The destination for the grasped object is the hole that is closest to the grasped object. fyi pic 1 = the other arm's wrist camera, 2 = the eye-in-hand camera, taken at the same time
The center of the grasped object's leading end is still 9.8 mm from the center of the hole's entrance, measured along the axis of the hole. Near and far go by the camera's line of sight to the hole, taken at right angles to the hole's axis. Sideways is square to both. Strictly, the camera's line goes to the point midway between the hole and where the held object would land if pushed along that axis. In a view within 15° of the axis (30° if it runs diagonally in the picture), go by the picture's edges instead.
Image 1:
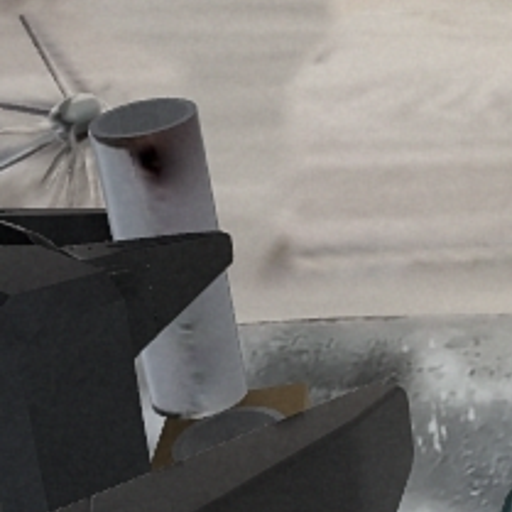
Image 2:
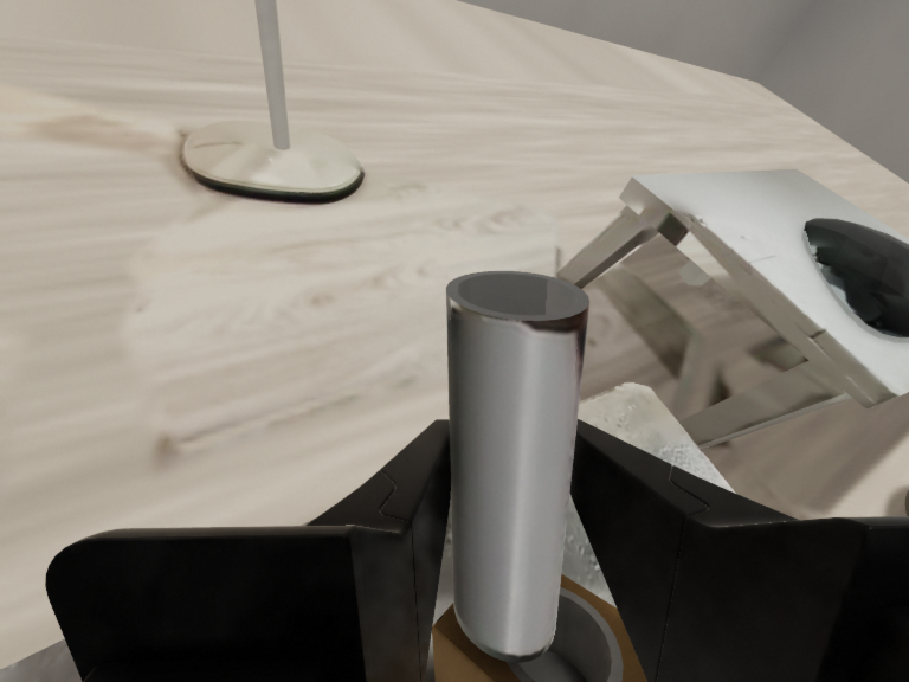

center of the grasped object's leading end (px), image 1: (200, 396)
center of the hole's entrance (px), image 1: (230, 436)
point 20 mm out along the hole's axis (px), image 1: (221, 386)
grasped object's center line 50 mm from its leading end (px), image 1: (174, 267)
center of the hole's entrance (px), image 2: (554, 637)
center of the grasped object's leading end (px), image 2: (502, 610)
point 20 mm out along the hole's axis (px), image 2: (558, 591)
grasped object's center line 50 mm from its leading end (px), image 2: (507, 479)
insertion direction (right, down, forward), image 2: [0.03, 0.95, 0.33]
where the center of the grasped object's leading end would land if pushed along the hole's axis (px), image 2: (502, 632)
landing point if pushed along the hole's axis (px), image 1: (205, 420)
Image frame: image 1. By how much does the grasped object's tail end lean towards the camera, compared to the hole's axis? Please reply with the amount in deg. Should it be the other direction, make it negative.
1
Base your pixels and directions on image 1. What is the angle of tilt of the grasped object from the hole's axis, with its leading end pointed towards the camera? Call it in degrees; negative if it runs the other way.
-1
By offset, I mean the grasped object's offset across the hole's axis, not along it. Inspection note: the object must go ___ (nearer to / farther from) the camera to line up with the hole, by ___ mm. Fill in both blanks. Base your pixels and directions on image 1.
Nearer to, 15.3 mm
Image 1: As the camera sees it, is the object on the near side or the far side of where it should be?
the far side
